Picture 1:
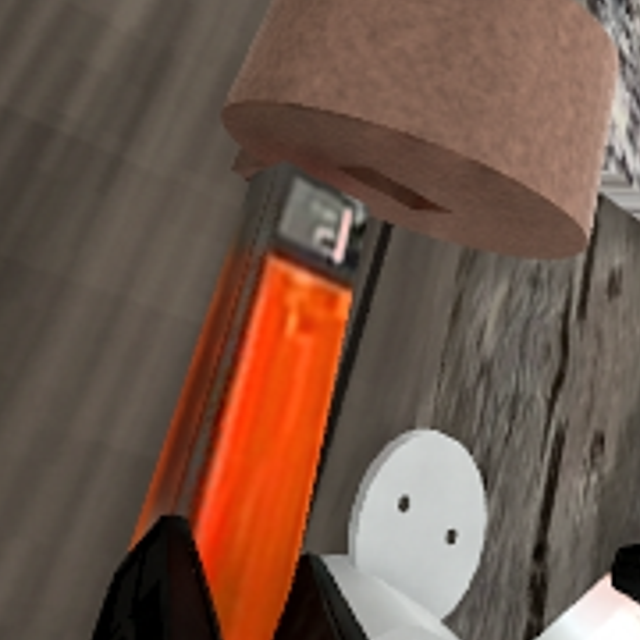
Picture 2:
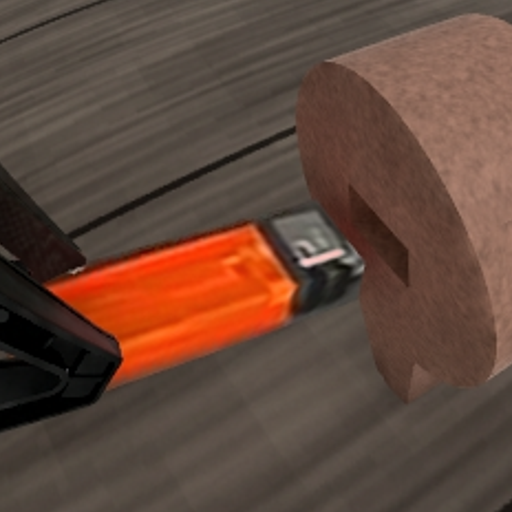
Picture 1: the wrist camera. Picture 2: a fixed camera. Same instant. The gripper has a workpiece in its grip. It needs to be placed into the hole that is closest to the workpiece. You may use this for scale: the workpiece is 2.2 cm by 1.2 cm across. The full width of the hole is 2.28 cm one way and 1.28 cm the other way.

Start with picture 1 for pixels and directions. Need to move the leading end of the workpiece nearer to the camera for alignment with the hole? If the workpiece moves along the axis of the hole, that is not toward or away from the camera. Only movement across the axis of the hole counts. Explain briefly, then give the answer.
Picture 1: leading end at (311,189), hole at (391,189)
Picture 2: leading end at (336,249), hole at (377,235)
Let g be the gap along the axis, d the offset away from picture 1's camera, and s the offset to the right in picture 1
s ≈ -15.3 mm
In picture 1 it looks 5.7 mm out along the axis: 0.98 g + 0.21 d + 0.01 s = 5.7
In picture 2 it looks -1.6 mm across the axis (down is positive): 0.92 d + 0.38 s = -1.6
Solving: g = 5.0 mm, d = 4.6 mm
So: Yes

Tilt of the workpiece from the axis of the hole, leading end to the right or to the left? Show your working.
Leading end at (311,189)
50 mm back along its center line: (233,482)
If it were straight, that would be at (207,467)
The difference has a component of 32.2 px to the right
At about 6.02 px/mm, that's 32.2 / 6.02 = 5.3 mm
Its rear end leans asin(5.3 / 50) = 6° that way, so its leading end points to the left
So: Left

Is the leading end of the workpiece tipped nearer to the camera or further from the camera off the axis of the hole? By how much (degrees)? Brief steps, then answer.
If it were straight, the workpiece would be seen about 80° from end-on
It's seen about 68° from end-on
Its rear end leans 80 - 68 = 12° nearer to the camera, so its leading end points further from the camera
So: 12 degrees further
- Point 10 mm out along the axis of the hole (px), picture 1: (376,238)
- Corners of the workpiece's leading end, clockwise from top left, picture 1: (253,173), (285,160), (369,206), (334,216)
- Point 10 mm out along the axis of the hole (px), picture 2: (337,256)
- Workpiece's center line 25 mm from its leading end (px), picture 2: (238,280)
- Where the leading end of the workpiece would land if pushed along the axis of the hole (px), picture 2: (354,239)
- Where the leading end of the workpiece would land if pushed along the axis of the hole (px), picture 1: (320,167)

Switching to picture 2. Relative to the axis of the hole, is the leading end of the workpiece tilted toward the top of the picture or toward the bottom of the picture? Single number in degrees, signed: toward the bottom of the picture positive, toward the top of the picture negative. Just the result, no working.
9
